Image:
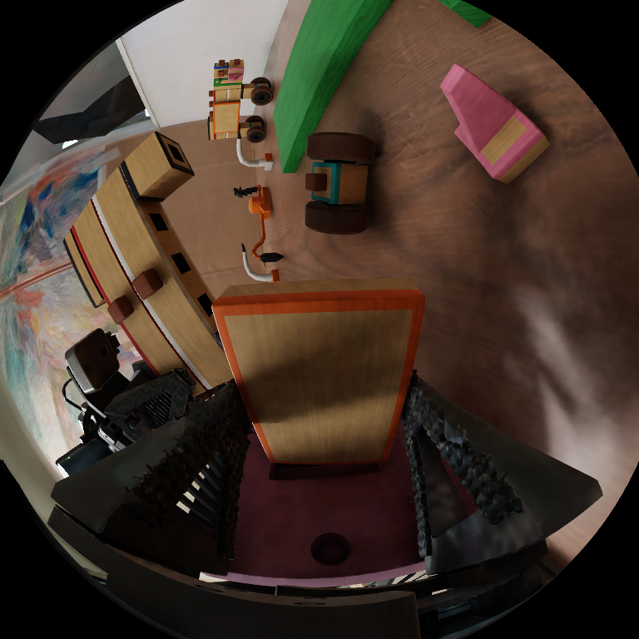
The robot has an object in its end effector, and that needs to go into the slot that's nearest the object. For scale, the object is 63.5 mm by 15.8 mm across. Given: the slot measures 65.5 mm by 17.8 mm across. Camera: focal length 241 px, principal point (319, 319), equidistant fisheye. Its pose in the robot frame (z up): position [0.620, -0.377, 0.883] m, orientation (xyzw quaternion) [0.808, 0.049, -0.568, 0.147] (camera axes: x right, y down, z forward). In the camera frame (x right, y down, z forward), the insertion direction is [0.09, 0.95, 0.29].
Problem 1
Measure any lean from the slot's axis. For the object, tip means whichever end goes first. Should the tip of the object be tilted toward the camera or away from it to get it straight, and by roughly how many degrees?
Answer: Toward the camera, 13°
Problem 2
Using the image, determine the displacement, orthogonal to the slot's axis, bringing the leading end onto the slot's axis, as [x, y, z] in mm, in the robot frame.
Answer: [-1.0, 0.0, 2.4]
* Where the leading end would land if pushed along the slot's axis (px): (329, 466)
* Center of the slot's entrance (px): (325, 466)
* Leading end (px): (328, 453)
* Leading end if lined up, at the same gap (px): (323, 453)
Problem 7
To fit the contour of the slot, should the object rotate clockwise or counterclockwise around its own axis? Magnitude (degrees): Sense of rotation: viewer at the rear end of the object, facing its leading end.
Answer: Counterclockwise, 5 degrees
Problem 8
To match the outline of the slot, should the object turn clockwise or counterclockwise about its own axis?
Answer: Counterclockwise
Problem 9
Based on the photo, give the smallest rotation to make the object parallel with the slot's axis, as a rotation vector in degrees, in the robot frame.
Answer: [-3, 0, 12]
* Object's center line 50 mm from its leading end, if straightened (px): (320, 378)
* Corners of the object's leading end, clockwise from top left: (274, 440), (383, 438), (387, 462), (269, 463)
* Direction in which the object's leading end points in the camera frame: [0.06, 0.87, 0.49]
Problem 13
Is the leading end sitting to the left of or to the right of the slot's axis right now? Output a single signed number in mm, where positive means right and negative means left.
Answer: 3
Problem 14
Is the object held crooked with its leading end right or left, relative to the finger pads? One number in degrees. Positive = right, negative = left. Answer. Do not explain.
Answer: 0
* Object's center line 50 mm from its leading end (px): (323, 394)
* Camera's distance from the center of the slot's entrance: 14.9 cm
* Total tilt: 13 degrees
